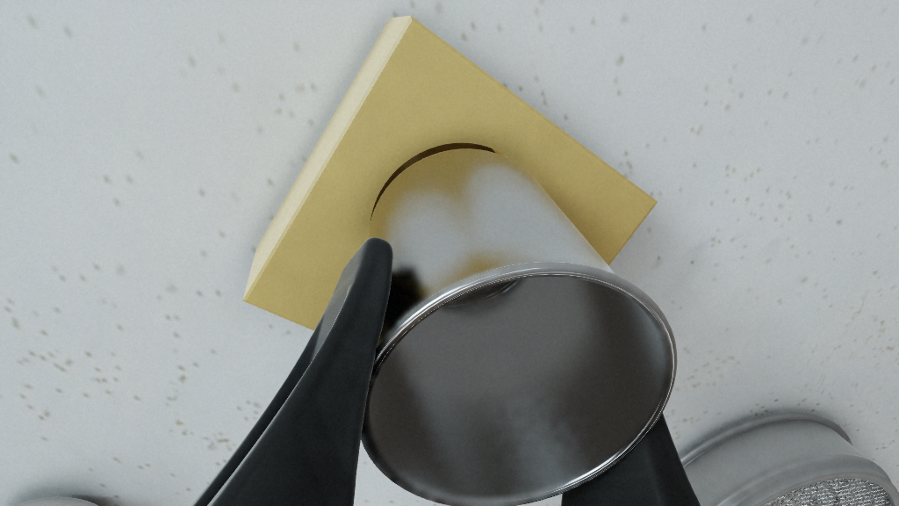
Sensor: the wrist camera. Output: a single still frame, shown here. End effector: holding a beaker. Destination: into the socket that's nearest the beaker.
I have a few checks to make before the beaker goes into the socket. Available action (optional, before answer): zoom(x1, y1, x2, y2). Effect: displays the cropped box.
zoom(180, 10, 650, 480)
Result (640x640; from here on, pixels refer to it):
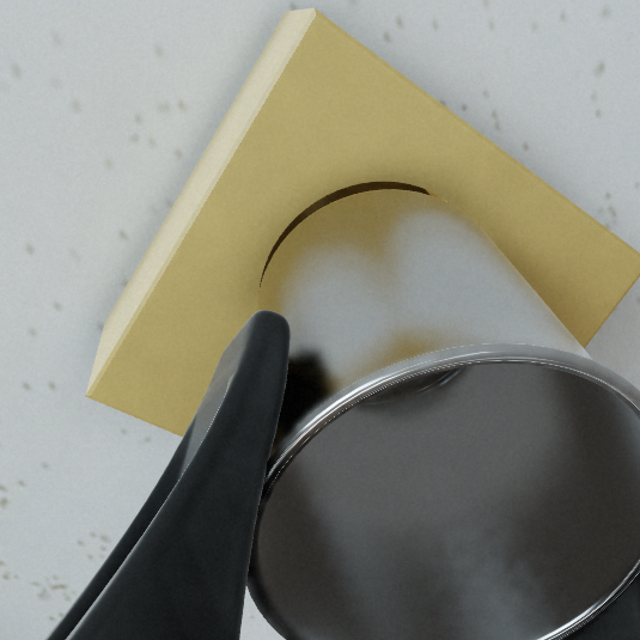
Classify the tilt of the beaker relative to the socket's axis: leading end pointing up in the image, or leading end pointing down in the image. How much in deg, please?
Up, 6 deg
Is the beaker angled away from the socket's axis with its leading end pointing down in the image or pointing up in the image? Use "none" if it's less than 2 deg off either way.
Up
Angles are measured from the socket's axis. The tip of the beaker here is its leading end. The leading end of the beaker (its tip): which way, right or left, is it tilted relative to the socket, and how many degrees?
Right, 5°
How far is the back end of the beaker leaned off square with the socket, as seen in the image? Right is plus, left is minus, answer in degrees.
-5°
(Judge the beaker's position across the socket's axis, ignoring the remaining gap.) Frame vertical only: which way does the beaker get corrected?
Toward the bottom
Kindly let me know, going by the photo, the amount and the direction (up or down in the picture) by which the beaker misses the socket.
Up, 4 mm
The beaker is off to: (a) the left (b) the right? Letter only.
a
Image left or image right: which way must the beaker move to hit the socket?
Image right
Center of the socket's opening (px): [377, 299]
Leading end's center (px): [381, 303]
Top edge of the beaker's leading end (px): [384, 188]
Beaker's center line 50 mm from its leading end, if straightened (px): [446, 397]
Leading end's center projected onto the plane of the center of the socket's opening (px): [369, 287]
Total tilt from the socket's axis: 8 deg
